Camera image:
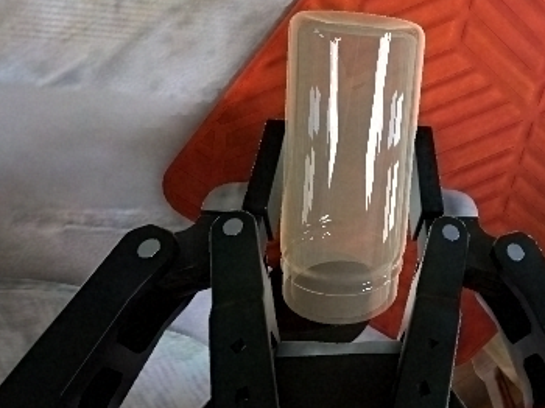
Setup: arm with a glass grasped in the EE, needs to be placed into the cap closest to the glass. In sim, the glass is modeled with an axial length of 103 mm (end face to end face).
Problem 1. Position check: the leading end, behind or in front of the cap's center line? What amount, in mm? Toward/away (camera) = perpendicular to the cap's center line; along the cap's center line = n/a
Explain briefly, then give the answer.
Leading end at (341, 286), cap at (315, 286)
Gap along the axis ≈ 7.4 mm
Pushed straight in, it lands at (342, 301)
Its miss has a component of 19.8 px toward the viewer
Scale that way ≈ 1.69 px/mm
Offset = 19.8 / 1.69 = 11.7 mm
=> in front, 11.7 mm
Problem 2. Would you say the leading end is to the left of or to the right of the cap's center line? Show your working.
Leading end at (341, 286), cap at (315, 286)
Gap along the axis ≈ 7.4 mm
Pushed straight in, it lands at (342, 301)
Its miss has a component of 26.0 px to the right
Scale that way ≈ 2.49 px/mm
Offset = 26.0 / 2.49 = 10.4 mm
=> right
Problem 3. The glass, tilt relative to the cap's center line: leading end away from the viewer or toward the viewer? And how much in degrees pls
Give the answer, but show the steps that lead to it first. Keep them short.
If it were straight, the glass would be seen about 50° from end-on
It's seen about 57° from end-on
Its tail end leans 57 - 50 = 7° away from the viewer, so its leading end points toward the viewer
=> toward, 7 degrees
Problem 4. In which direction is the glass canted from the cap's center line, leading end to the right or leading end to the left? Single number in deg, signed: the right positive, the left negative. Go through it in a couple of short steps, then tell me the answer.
Leading end at (341, 286)
50 mm back along its center line: (349, 164)
If it were straight, that would be at (333, 170)
The difference has a component of 17.3 px to the right
At about 2.75 px/mm, that's 17.3 / 2.75 = 6.3 mm
Its tail end leans asin(6.3 / 50) = 7° that way, so its leading end points to the left
=> -7
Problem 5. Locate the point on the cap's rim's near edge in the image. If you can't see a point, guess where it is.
(316, 330)
